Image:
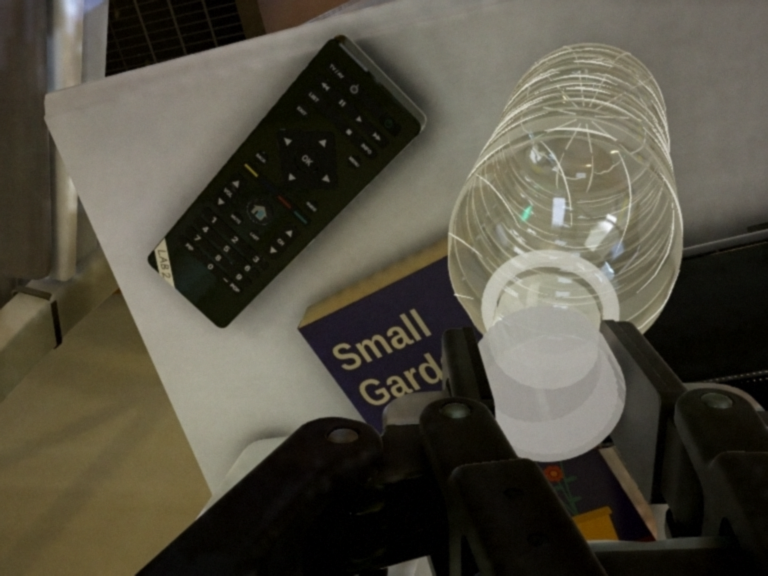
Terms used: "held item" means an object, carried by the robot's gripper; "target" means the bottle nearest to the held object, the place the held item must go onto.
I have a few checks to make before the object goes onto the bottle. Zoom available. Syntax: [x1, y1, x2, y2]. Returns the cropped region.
[410, 260, 640, 490]
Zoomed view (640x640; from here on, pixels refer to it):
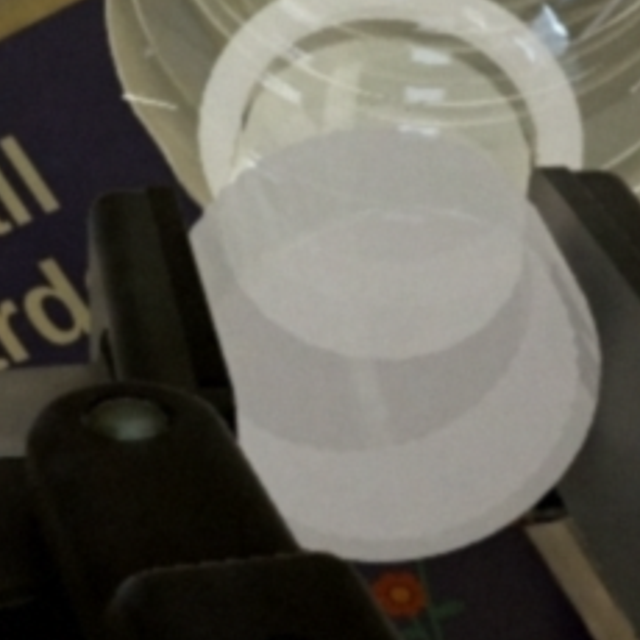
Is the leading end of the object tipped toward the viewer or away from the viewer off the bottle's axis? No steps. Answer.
away
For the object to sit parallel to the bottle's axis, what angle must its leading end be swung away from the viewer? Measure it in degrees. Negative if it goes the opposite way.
-8
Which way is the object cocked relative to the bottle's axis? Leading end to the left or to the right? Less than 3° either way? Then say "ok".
left
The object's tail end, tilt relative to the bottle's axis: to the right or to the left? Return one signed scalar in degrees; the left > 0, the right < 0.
-15
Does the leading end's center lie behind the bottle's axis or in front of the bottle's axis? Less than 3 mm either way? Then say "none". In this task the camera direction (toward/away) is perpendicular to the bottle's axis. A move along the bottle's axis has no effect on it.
none
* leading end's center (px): (361, 303)
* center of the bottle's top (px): (370, 235)
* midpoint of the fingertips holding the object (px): (342, 297)
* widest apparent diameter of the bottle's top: 308 px
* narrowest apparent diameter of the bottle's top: 256 px
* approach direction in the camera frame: [0.27, -0.46, 0.85]
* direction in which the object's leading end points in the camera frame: [0.00, -0.37, 0.93]
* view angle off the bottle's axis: 32°
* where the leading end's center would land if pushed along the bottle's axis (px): (374, 230)
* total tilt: 17°
